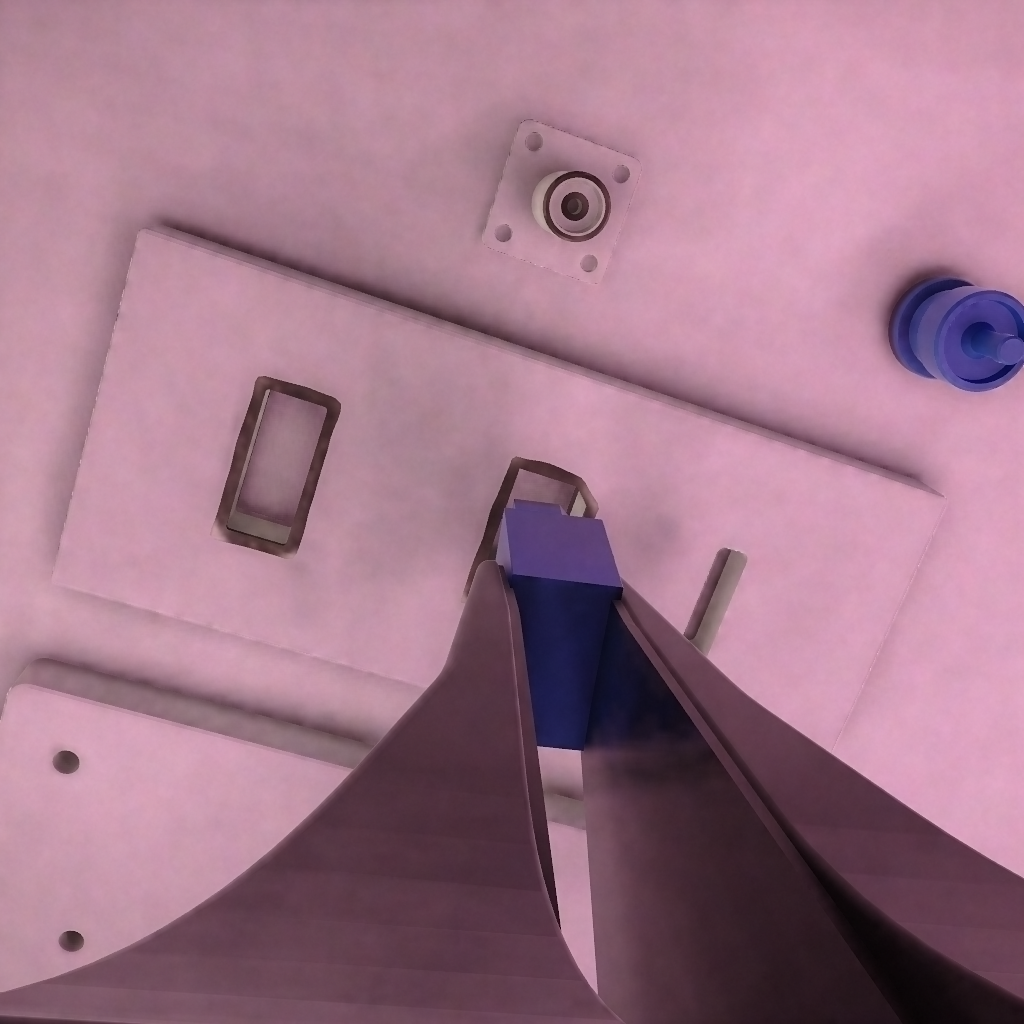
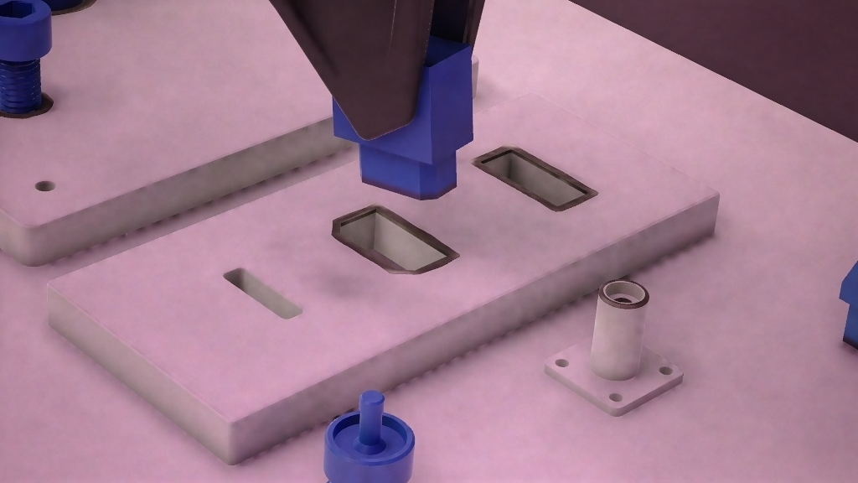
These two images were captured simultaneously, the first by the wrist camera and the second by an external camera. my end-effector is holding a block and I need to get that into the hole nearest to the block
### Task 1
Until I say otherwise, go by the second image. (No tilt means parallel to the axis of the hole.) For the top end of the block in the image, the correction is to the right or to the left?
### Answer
right
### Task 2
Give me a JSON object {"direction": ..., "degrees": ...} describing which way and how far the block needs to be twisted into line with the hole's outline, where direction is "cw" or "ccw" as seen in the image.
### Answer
{"direction": "cw", "degrees": 11}
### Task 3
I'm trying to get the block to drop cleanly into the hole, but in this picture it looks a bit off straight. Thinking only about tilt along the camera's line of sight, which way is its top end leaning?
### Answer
Away from the camera
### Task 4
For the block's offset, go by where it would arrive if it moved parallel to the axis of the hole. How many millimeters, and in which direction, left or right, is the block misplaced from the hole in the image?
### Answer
1.9 mm, right
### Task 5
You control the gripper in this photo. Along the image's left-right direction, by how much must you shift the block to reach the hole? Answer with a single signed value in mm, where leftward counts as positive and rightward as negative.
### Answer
+1.9 mm
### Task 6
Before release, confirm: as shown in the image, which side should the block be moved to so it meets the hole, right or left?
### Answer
Left
